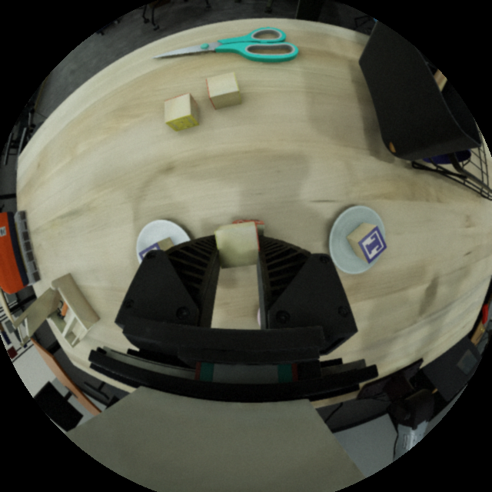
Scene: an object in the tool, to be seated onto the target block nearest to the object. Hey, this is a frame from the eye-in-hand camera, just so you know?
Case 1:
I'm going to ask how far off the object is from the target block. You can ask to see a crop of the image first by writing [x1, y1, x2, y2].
[190, 180, 290, 280]
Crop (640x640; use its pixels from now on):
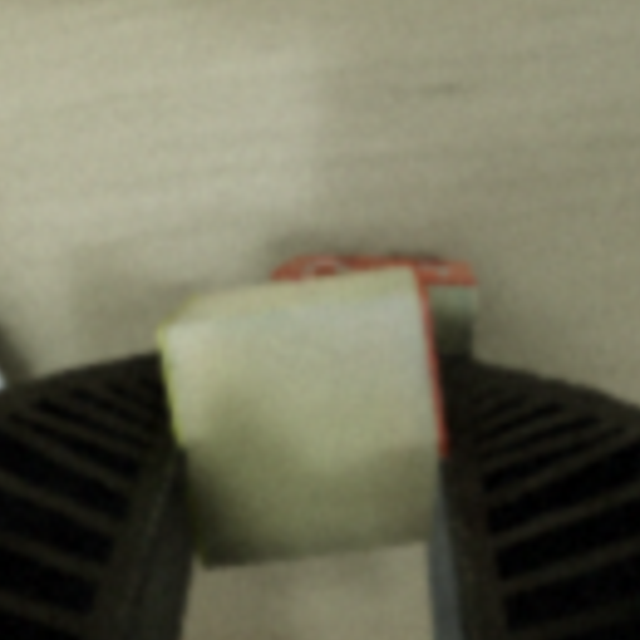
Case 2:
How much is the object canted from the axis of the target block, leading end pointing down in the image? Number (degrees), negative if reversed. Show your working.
Leading end at (319, 383)
20 mm back along its center line: (313, 417)
If it were straight, that would be at (304, 416)
The difference has a component of 0.1 px down in the image
At about 8.15 px/mm, that's 0.1 / 8.15 = 0.0 mm
Its tail end leans asin(0.0 / 20) = 0° that way
Answer: 0
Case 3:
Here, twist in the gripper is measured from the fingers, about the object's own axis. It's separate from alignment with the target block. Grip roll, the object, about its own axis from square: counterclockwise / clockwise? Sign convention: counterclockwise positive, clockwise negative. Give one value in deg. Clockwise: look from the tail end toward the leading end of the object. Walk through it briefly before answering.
Across its leading end, its midline runs from (211, 398) to (429, 368)
Square in the fingers, that would run from (210, 381) to (429, 386)
So it's rolled about 9° counterclockwise
Answer: +9
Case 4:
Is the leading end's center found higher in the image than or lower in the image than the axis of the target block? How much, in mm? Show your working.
Leading end at (319, 383), target block at (370, 382)
Gap along the axis ≈ 7.2 mm
Pushed straight on, it lands at (324, 373)
Its miss has a component of 8.4 px up in the image
Scale that way ≈ 6.89 px/mm
Offset = 8.4 / 6.89 = 1.2 mm
Answer: higher, 1.2 mm
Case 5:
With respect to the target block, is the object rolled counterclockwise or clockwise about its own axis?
counterclockwise
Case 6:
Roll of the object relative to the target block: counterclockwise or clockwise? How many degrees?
counterclockwise, 9°
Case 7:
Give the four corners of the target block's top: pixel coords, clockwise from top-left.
(269, 273), (477, 279), (468, 488), (268, 481)
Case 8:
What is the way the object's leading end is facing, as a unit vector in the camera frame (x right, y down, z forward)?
[0.00, -0.23, 0.97]
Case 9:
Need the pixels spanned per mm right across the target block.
7.0
